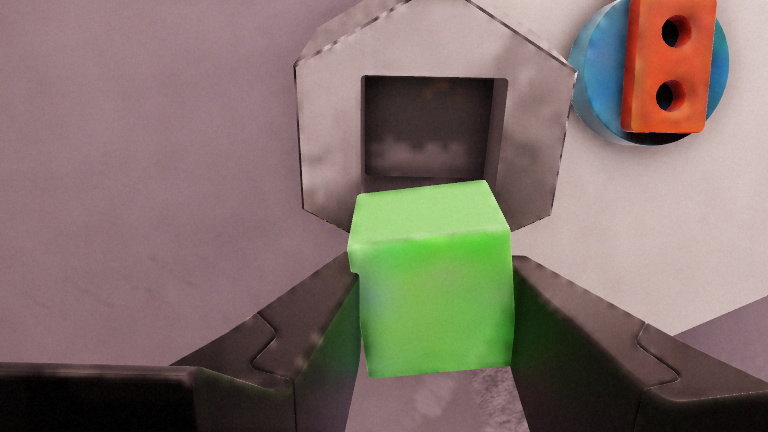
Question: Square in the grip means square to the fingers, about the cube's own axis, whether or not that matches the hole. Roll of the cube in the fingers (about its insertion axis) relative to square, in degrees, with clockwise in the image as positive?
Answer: -8°
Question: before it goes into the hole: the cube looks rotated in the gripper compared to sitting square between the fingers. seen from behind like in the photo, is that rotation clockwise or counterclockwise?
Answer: counterclockwise
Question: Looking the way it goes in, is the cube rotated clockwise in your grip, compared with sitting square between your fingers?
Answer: No
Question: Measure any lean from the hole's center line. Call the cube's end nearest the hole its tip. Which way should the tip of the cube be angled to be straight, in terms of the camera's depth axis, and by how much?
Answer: Toward the camera, 8°
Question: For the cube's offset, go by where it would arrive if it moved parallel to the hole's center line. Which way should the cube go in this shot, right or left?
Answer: It should go right.
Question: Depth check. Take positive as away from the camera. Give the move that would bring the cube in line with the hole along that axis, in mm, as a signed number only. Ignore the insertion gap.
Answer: -19
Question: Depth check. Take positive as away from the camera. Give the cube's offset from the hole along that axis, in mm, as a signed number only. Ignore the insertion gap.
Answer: +19
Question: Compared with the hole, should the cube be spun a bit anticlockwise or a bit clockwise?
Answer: clockwise
